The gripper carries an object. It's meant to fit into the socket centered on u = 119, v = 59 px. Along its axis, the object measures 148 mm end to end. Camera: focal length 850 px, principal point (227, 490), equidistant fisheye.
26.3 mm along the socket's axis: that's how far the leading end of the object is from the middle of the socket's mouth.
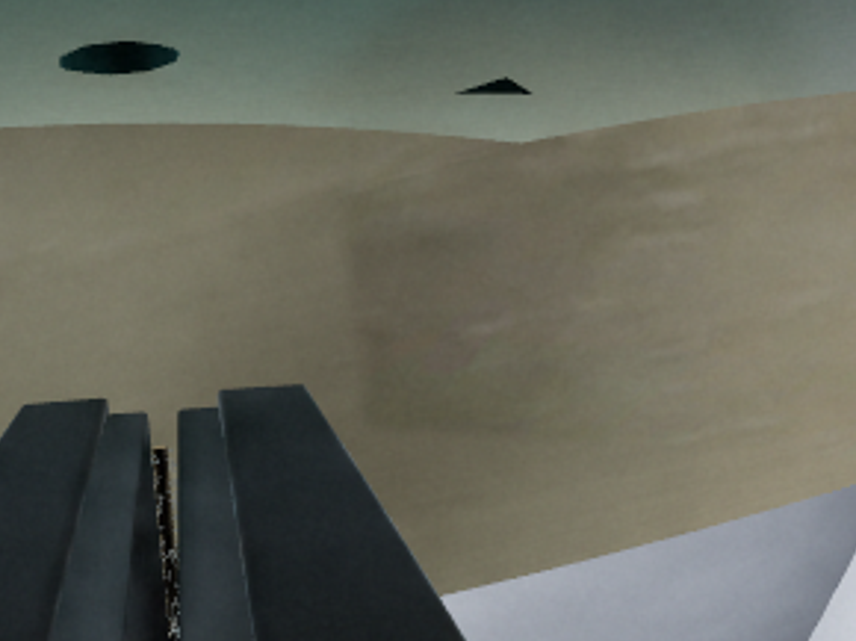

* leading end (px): (160, 447)
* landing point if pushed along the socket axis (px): (136, 100)
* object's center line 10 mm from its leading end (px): (170, 568)
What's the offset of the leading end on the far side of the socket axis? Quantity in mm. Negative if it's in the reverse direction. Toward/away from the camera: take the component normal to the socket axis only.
11.8
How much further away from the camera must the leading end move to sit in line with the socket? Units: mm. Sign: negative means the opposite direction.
-11.8
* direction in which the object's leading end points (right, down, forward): [-0.06, -0.94, -0.32]
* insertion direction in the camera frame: [-0.06, -0.97, -0.23]
